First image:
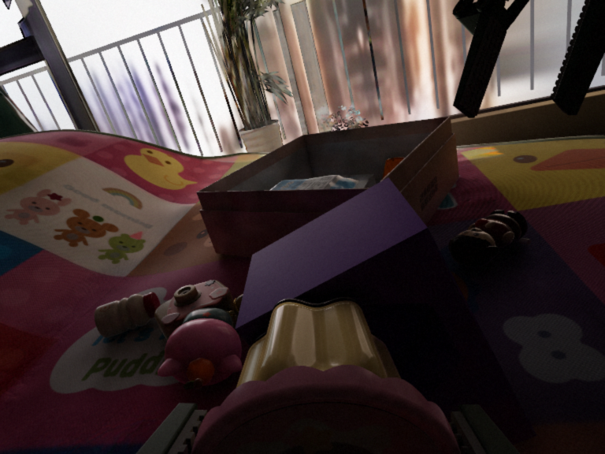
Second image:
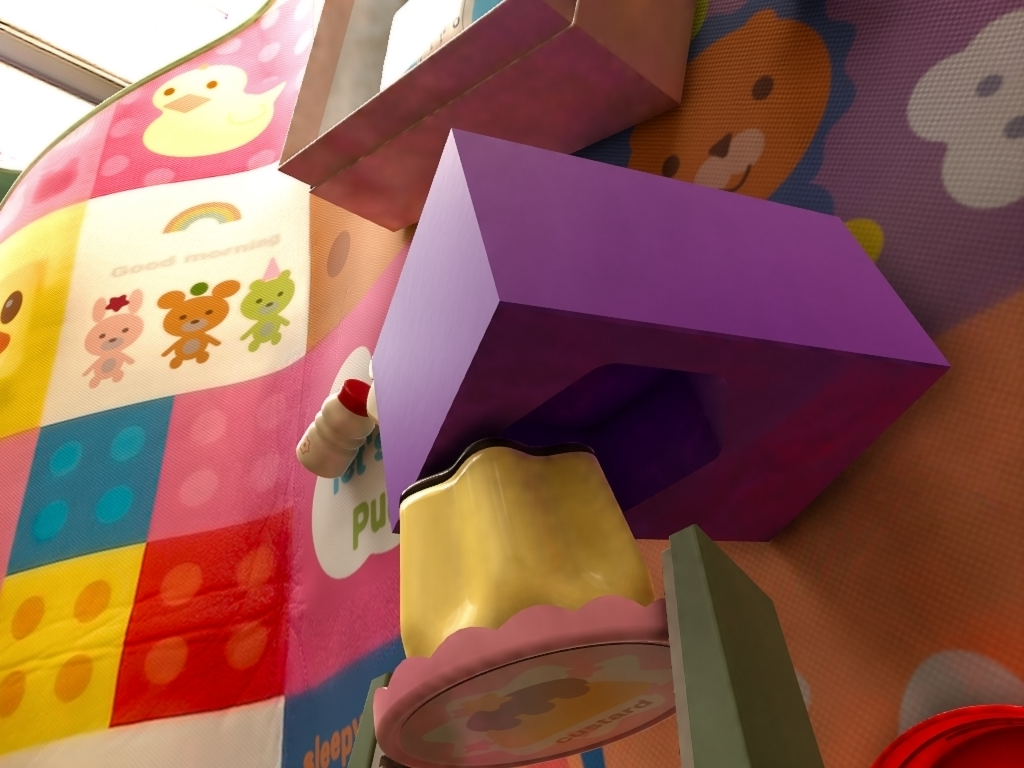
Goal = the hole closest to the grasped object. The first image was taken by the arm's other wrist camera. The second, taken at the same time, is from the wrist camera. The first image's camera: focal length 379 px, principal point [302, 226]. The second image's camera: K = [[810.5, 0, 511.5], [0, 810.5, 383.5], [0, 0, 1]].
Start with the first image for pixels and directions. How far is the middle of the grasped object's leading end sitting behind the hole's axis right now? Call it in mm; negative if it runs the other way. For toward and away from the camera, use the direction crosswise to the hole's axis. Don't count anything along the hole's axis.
-13.1
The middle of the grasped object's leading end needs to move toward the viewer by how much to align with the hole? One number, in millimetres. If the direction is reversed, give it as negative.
-13.1
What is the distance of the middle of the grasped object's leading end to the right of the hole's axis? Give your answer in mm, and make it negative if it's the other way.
-19.4
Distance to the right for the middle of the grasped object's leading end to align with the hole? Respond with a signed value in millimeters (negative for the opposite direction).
19.4
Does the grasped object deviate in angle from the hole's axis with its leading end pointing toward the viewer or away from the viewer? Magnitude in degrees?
1 deg toward
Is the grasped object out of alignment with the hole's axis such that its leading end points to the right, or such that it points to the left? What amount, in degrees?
1 deg right
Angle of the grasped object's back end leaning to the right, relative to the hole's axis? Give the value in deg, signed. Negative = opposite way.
-1
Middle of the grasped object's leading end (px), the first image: [317, 345]
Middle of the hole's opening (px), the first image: [382, 362]
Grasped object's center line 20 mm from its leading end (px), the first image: [320, 399]
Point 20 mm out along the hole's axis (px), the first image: [397, 414]
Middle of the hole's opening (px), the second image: [613, 447]
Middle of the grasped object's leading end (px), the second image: [502, 493]
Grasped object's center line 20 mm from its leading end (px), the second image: [524, 586]
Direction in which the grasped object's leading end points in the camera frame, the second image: [-0.20, -0.75, 0.63]
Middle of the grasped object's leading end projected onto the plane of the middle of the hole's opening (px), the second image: [500, 483]
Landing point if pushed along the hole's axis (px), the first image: [316, 340]
